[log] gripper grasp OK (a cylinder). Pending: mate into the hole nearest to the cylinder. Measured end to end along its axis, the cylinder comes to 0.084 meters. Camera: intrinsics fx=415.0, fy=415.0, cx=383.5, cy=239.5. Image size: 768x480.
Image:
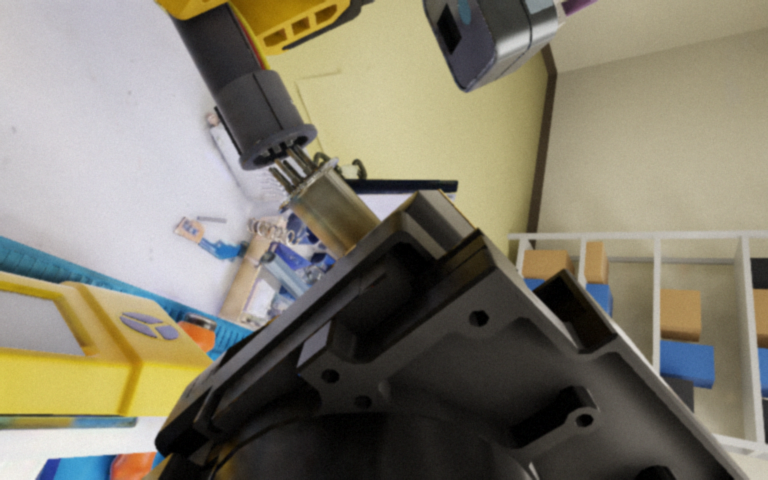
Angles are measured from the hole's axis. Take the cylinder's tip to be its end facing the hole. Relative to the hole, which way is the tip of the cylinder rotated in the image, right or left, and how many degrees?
Left, 15.6 degrees

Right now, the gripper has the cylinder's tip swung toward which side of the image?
Left

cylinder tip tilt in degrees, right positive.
-15.6
